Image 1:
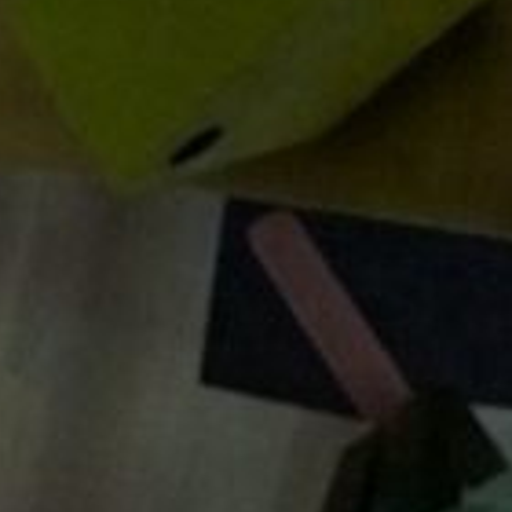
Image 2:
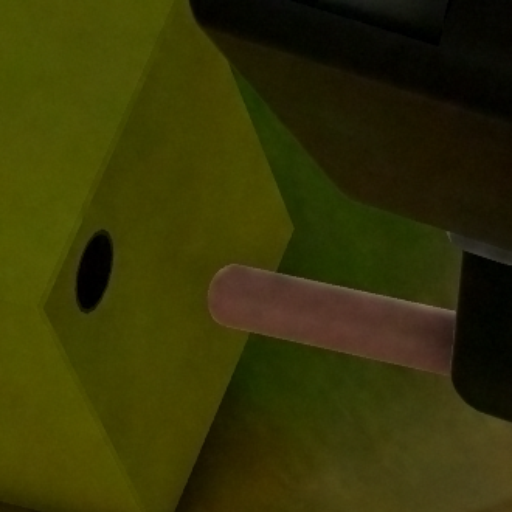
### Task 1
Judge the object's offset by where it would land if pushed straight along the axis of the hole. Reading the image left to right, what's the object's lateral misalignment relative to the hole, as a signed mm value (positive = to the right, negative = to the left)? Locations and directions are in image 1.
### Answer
+2.0 mm
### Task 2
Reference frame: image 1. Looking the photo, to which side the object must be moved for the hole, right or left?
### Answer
Left
